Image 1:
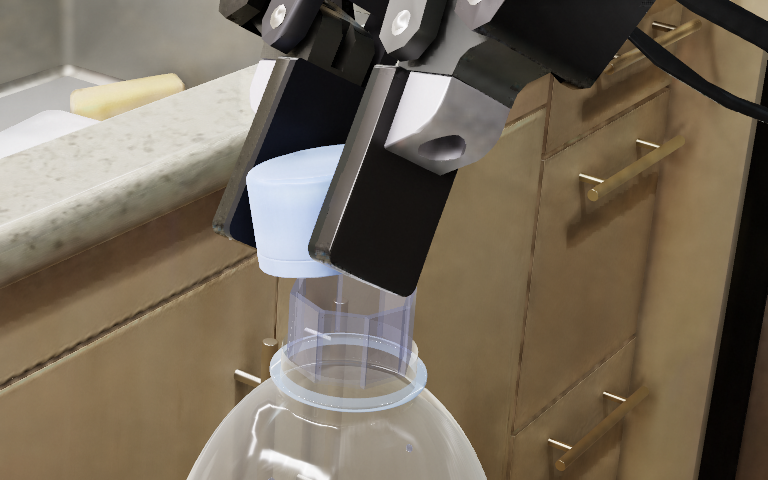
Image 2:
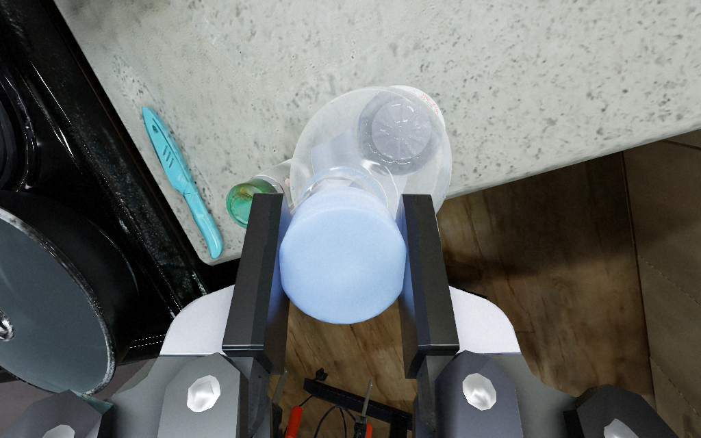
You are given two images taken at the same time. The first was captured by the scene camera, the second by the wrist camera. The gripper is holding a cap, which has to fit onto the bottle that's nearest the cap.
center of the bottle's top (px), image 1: (354, 289)
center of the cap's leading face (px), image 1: (337, 254)
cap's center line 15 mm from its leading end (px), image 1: (324, 179)
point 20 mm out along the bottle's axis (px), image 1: (360, 192)
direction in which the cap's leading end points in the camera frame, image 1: [0.15, 0.96, 0.25]
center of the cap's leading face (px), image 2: (343, 239)
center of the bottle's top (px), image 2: (327, 230)
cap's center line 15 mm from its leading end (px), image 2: (343, 262)
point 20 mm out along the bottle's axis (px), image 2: (302, 264)
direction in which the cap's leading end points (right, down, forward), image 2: [-0.02, -0.29, 0.96]
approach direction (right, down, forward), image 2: [0.23, -0.37, 0.90]
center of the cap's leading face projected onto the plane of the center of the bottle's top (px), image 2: (347, 232)
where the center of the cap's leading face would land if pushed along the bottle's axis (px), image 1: (335, 277)

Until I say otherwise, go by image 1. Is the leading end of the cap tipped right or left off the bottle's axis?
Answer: right

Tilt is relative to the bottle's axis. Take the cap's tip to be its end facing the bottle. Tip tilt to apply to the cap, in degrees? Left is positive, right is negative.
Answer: +12°

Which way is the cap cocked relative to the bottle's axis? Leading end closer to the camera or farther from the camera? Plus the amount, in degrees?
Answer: closer, 9°

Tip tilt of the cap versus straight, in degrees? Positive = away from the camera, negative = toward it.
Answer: -9°

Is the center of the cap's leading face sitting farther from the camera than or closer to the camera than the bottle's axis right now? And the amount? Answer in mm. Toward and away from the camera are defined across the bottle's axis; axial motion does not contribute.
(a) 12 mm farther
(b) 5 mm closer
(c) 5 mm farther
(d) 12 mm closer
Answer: c
